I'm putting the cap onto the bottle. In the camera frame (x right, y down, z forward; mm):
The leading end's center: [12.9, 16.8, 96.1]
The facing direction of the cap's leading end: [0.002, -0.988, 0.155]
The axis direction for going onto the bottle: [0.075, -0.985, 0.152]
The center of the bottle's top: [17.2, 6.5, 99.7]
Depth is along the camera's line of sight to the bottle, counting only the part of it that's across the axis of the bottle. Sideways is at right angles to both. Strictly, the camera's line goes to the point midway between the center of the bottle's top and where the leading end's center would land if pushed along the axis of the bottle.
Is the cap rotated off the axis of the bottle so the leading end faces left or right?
left

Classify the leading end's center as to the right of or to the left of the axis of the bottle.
left

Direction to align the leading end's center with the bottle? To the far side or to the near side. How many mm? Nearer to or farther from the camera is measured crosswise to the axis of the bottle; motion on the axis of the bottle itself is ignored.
far side, 2 mm
